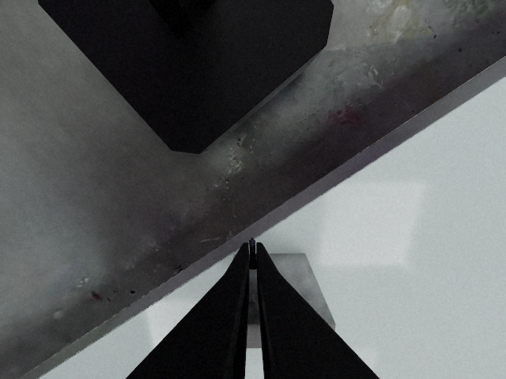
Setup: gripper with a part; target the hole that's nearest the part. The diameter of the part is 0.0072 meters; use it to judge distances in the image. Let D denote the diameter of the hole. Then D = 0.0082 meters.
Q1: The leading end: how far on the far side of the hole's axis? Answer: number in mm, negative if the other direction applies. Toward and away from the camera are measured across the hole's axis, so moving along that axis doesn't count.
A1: 4

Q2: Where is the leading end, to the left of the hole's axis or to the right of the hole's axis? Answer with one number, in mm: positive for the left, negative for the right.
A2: 3

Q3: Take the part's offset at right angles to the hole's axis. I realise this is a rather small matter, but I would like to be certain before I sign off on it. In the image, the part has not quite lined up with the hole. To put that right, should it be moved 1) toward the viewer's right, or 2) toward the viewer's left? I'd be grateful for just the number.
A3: 1

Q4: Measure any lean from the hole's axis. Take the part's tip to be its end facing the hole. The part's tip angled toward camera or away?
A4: away

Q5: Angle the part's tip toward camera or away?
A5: toward
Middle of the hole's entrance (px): [258, 297]
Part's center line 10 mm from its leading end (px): [252, 250]
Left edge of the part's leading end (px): [246, 265]
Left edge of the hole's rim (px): [251, 297]
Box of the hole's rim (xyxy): [251, 291, 265, 303]
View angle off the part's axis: 47 deg
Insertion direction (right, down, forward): [0.02, 0.96, 0.29]
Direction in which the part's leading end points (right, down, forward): [0.02, 0.93, 0.36]
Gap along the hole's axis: 20 mm
